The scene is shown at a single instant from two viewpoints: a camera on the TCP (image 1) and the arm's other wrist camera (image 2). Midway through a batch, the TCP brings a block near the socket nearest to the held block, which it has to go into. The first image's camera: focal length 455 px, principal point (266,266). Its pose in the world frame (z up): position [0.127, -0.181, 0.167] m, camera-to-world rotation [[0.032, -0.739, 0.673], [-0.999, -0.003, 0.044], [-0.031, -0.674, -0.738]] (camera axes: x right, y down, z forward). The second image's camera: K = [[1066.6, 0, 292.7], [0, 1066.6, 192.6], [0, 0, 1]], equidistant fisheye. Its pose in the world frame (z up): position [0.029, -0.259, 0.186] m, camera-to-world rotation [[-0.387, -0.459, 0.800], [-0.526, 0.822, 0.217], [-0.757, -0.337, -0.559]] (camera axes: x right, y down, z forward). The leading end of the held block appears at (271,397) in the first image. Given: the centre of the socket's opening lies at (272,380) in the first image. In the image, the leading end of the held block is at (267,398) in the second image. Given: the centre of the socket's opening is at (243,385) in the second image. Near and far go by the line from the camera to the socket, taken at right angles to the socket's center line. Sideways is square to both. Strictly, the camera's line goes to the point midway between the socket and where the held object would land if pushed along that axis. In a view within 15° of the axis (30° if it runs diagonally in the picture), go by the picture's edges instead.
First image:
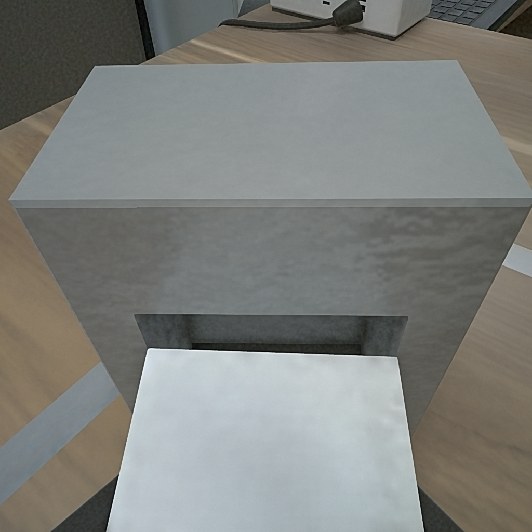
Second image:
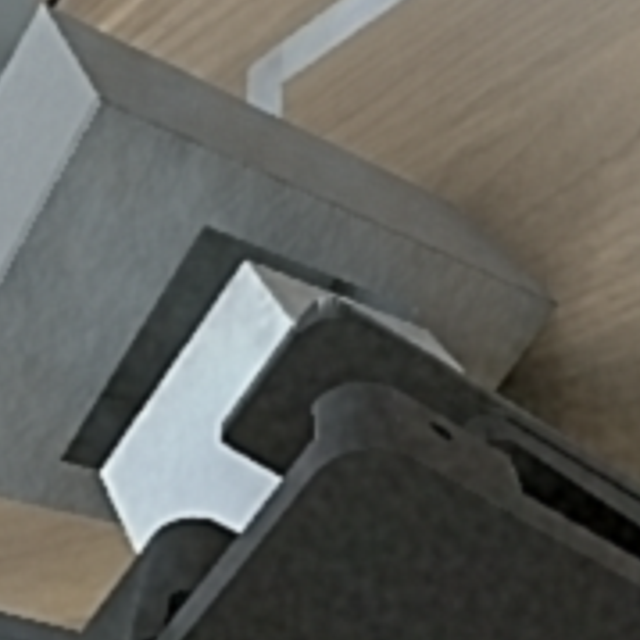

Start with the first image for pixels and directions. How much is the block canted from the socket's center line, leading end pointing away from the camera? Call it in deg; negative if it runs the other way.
-4

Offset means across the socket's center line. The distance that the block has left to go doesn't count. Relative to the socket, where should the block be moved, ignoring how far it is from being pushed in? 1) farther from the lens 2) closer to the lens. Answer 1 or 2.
2

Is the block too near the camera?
No

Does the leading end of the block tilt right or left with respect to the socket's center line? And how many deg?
Right, 1°

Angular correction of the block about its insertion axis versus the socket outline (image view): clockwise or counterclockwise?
counterclockwise

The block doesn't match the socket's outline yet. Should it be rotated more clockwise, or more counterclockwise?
It should be rotated more counterclockwise.
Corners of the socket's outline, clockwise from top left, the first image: (133,313), (409,316), (371,427), (178,424)
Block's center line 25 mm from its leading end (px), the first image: (267,506)
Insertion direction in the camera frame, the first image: [0.03, -0.74, 0.67]
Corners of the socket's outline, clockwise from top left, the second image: (204,224), (418,309), (275,510), (59,460)
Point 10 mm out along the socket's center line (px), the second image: (262,416)
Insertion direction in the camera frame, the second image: [-0.39, -0.46, 0.80]
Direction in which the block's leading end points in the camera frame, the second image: [-0.43, -0.49, 0.76]
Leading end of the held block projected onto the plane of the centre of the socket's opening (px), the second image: (264,392)
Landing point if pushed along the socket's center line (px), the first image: (271,390)
